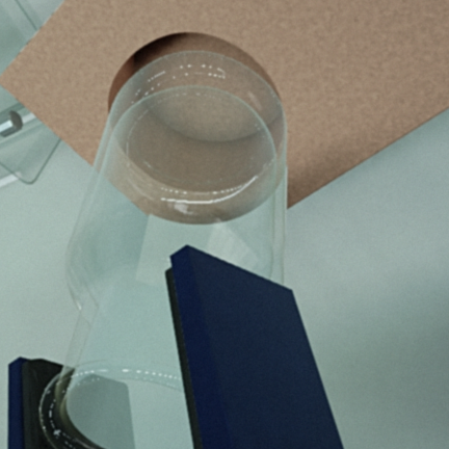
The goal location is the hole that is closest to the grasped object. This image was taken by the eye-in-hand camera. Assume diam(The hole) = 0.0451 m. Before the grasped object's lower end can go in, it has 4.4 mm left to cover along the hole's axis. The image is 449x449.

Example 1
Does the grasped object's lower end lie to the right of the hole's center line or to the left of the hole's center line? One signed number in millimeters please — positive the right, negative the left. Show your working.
Leading end at (196, 128), hole at (192, 118)
Gap along the axis ≈ 4.4 mm
Pushed straight in, it lands at (200, 119)
Its miss has a component of 7.2 px to the right
Scale that way ≈ 3.95 px/mm
Offset = 7.2 / 3.95 = 1.8 mm
Final answer: +1.8
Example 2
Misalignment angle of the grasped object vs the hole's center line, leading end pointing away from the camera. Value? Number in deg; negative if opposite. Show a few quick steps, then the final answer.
If it were straight, the grasped object would be seen about 33° from end-on
It's seen about 34° from end-on
Its back end leans 34 - 33 = 1° further from the camera, so its leading end points nearer to the camera
Final answer: -1
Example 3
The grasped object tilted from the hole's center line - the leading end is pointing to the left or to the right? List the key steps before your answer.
Leading end at (196, 128)
50 mm back along its center line: (171, 268)
If it were straight, that would be at (148, 256)
The difference has a component of 26.1 px to the right
At about 4.99 px/mm, that's 26.1 / 4.99 = 5.2 mm
Its back end leans asin(5.2 / 50) = 6° that way, so its leading end points to the left
Final answer: left
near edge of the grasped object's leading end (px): (226, 52)
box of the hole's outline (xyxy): [108, 32, 283, 191]
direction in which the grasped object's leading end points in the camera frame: [0.20, -0.69, 0.70]
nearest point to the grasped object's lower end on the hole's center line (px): (189, 127)
